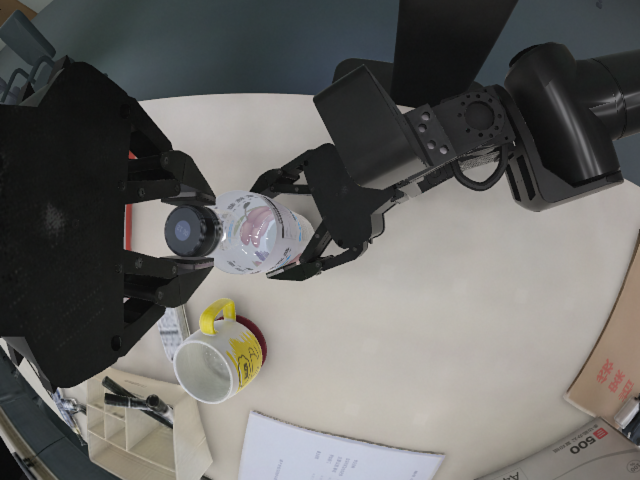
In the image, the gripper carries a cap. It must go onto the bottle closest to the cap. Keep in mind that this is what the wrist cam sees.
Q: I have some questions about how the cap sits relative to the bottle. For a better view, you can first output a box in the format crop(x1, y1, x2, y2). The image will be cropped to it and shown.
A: crop(140, 170, 240, 270)
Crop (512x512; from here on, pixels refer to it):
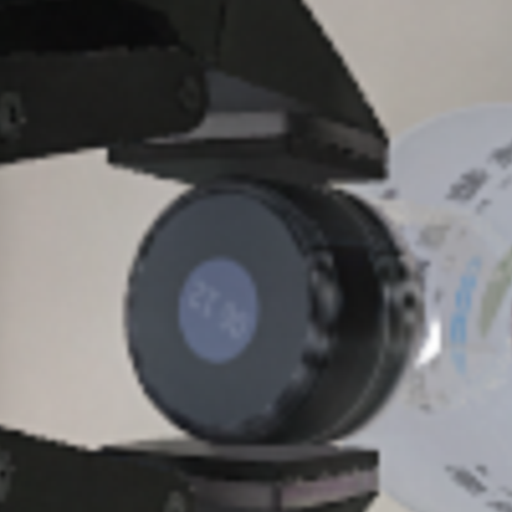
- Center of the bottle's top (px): (357,296)
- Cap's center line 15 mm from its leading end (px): (245,310)
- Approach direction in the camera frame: [0.16, 0.03, 0.99]
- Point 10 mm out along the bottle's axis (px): (313,290)
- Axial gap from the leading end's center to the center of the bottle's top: 0.0022 m
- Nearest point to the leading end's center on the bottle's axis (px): (347,295)
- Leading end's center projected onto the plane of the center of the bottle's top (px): (325,316)

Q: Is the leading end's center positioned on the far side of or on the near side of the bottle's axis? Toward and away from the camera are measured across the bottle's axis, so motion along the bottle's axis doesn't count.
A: Far side

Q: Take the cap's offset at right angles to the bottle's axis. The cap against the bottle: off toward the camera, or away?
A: away

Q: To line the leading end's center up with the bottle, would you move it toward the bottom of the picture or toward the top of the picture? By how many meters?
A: 0.0029 m up

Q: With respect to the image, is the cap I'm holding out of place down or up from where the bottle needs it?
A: down
